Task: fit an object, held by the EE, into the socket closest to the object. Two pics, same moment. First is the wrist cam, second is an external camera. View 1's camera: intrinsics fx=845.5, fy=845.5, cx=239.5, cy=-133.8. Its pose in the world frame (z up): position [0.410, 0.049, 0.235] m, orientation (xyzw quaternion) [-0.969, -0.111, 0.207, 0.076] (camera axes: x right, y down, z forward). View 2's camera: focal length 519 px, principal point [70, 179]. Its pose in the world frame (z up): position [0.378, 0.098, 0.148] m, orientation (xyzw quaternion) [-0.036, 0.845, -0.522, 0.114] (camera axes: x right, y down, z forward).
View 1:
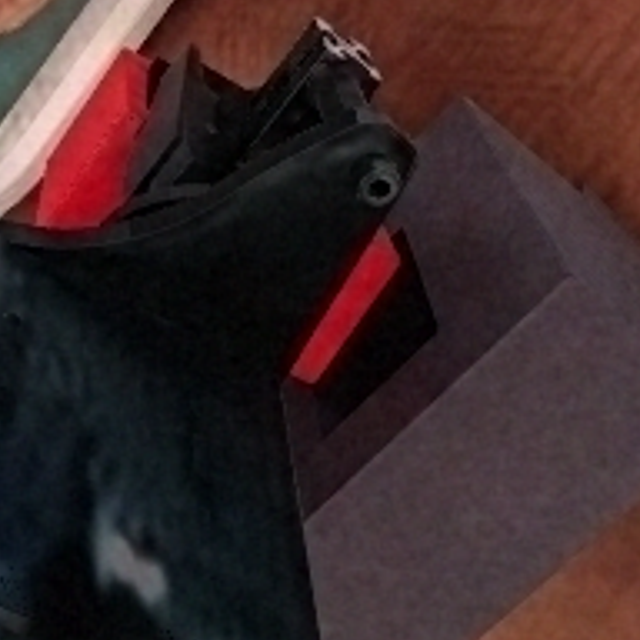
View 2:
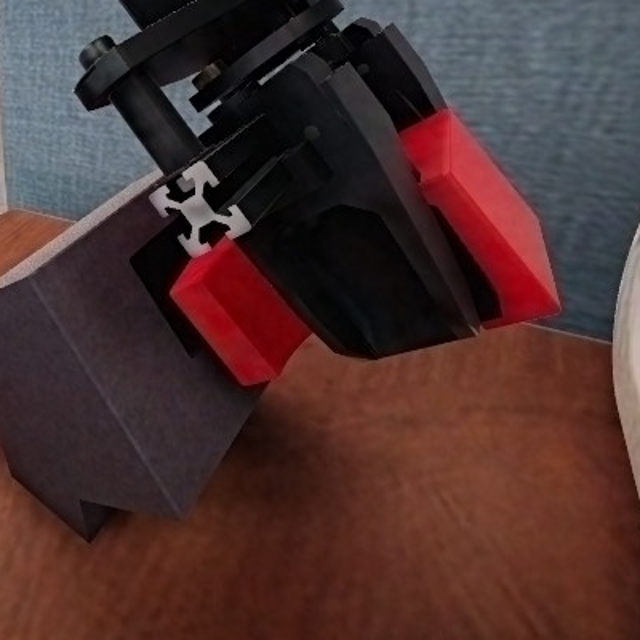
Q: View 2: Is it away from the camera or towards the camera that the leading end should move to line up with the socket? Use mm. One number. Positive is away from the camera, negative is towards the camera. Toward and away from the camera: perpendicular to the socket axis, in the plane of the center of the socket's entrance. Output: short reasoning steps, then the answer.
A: View 2: leading end at [224, 302], socket at [191, 277]
View 1: leading end at [339, 276], socket at [365, 325]
Let g be the gap along the axis, d the offset away from view 2's camera, and s the offset downward in view 2
s ≈ 7.9 mm
In view 2 it looks 5.6 mm out along the axis: 0.73 g + 0.68 d - 0.03 s = 5.6
In view 1 it looks -4.5 mm across the axis (down is positive): 0.64 d - 0.77 s = -4.5
Solving: g = 5.7 mm, d = 2.5 mm
=> -2.5
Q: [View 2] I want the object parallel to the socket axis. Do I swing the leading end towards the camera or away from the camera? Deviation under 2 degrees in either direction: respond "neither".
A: Away
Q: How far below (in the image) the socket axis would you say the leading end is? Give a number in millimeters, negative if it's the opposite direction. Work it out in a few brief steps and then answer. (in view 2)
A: Leading end at [224, 302], socket at [191, 277]
Gap along the axis ≈ 5.7 mm
Pushed straight in, it lands at [207, 306]
Its miss has a component of 32.1 px down in the image
Scale that way ≈ 4.06 px/mm
Offset = 32.1 / 4.06 = 7.9 mm
=> 7.9
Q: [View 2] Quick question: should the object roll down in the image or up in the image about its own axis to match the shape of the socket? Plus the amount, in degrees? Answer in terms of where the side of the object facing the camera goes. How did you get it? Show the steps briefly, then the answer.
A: Across its leading end, its midline runs from [189, 259] to [259, 345]
Matched to the socket, that would run from [191, 256] to [257, 348]
So it's rolled about 6° down in the image
=> 6 degrees up
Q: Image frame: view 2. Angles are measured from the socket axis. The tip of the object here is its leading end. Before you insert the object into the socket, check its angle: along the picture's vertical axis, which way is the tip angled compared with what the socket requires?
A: Down
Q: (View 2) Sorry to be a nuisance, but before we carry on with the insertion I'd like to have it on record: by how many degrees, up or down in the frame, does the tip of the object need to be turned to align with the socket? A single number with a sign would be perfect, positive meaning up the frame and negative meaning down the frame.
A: +6°
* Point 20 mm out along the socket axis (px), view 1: [287, 266]
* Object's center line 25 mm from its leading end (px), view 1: [236, 220]
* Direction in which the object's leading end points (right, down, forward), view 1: [0.82, 0.53, 0.21]
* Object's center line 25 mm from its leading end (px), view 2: [314, 268]
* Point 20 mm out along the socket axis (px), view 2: [254, 258]
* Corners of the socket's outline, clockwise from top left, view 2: [127, 259], [191, 204], [247, 292], [192, 360]
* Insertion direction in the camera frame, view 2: [-0.53, 0.35, 0.77]
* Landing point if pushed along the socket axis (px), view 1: [360, 292]
